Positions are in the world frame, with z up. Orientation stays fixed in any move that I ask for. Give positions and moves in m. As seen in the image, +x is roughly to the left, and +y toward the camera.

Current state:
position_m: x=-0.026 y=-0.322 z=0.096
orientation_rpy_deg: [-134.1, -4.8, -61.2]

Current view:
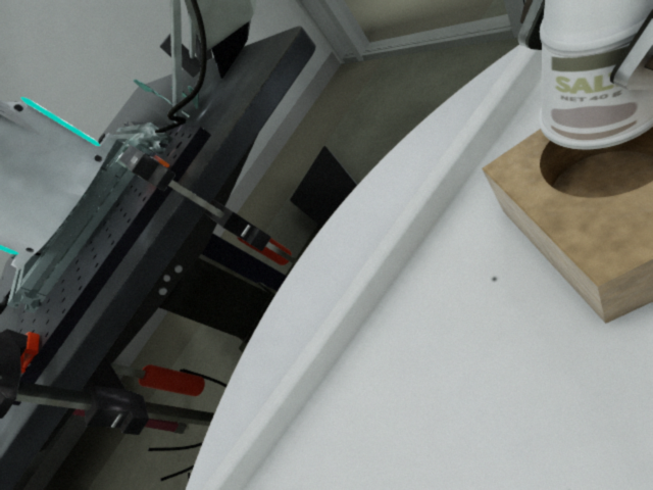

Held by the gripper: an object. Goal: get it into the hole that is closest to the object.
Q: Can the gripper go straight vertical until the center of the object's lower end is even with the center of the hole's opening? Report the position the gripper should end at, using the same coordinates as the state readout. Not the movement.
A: x=-0.026 y=-0.322 z=0.083
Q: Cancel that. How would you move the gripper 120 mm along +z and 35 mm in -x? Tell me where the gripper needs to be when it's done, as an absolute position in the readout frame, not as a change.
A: x=-0.061 y=-0.322 z=0.216
